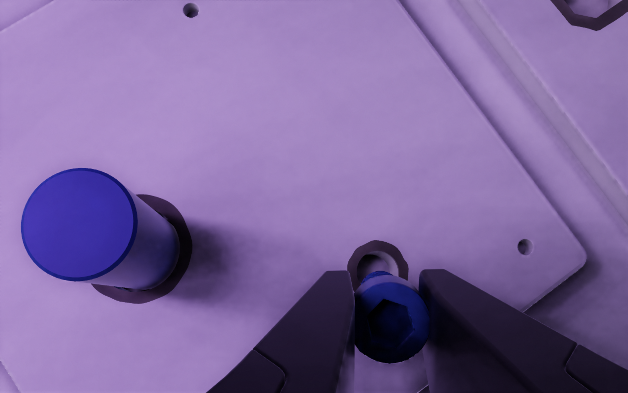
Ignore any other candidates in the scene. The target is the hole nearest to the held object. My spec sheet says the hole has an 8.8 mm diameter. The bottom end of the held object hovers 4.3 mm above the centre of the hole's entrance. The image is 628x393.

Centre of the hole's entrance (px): (377, 272)
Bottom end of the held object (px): (379, 290)
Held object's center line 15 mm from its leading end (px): (384, 304)
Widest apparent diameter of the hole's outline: 44 px
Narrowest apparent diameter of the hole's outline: 42 px
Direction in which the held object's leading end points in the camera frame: [0.05, -0.01, 1.00]
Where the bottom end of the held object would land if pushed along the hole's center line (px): (376, 291)
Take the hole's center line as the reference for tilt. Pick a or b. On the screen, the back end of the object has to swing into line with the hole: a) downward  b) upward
b
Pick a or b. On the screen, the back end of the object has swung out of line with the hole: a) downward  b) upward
a
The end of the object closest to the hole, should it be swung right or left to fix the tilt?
It should be swung left.
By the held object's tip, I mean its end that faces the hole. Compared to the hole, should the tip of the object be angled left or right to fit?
Left.
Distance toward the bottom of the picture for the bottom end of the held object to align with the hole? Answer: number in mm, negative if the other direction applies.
-3.9
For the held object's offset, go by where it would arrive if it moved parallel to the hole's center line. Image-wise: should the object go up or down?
Up
